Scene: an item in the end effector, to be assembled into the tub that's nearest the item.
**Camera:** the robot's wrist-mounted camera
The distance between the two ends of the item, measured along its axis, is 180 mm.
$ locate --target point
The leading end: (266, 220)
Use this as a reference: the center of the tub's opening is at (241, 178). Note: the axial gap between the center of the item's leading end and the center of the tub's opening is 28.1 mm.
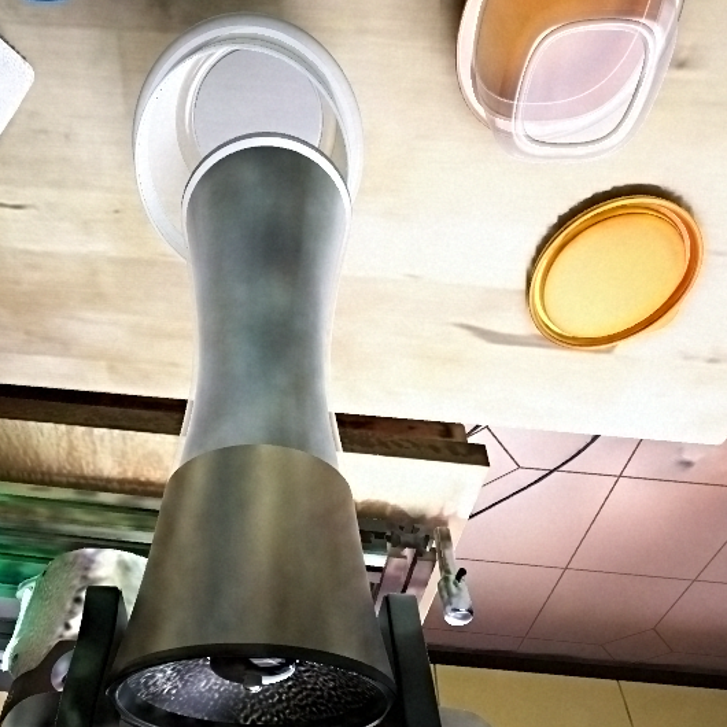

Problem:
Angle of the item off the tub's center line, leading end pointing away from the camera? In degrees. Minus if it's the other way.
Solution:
-8
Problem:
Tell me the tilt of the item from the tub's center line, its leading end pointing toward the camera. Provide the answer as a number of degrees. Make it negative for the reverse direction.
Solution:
8
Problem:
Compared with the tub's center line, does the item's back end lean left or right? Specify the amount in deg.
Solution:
Right, 6 degrees
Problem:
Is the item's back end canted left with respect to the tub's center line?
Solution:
No
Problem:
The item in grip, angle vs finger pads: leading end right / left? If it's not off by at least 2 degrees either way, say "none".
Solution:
none
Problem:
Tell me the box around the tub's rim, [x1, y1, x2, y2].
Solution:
[138, 48, 346, 280]
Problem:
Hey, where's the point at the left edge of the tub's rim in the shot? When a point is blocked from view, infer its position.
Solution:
(136, 144)
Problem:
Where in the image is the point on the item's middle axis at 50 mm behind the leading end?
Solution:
(263, 309)
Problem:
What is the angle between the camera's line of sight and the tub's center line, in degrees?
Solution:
20 degrees
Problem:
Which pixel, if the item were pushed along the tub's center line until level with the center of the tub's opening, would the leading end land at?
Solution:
(272, 191)
